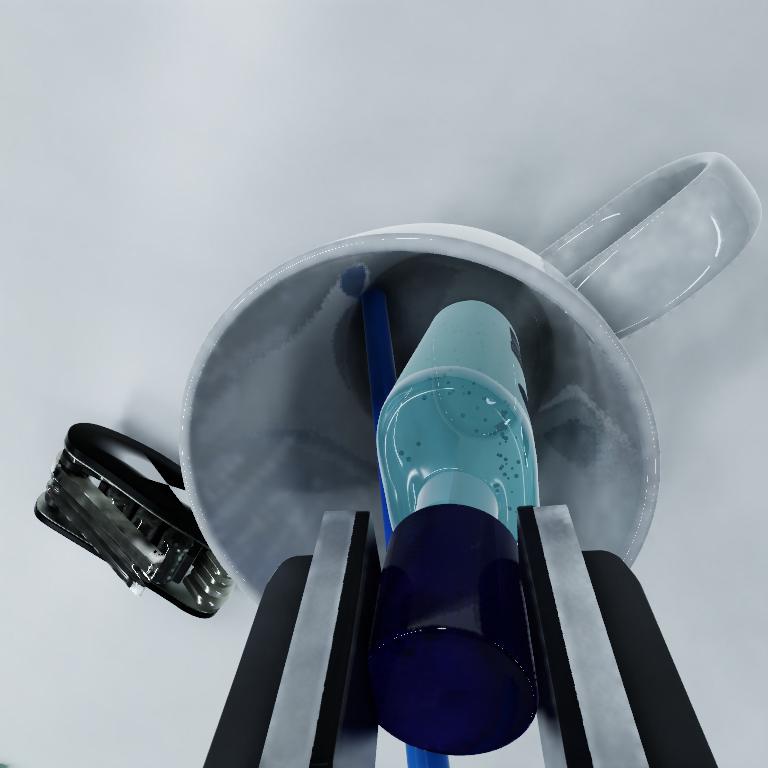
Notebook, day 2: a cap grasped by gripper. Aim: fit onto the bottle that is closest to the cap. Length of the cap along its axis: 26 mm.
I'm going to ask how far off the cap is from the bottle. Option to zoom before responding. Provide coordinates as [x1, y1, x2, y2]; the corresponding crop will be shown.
[260, 360, 660, 760]
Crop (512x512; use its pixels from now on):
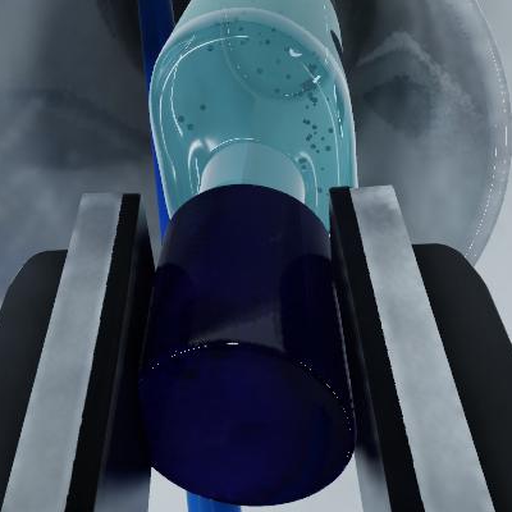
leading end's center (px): (247, 253)
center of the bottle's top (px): (252, 190)
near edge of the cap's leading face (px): (257, 183)
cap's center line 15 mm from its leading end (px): (242, 342)
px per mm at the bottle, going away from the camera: 5.9
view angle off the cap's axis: 40°
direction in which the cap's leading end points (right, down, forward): [0.15, -0.39, 0.91]
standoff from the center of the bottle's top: 12.6 mm
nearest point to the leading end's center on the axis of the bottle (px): (245, 240)
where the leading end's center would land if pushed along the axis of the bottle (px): (254, 201)

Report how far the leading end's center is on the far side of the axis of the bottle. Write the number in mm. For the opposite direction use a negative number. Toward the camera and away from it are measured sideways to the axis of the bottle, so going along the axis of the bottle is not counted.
1.9

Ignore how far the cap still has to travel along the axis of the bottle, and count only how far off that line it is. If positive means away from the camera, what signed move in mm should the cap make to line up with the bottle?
-1.9 mm

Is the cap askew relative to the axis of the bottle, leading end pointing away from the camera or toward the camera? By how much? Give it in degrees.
4° toward

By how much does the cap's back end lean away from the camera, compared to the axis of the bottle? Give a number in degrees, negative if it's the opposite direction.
4
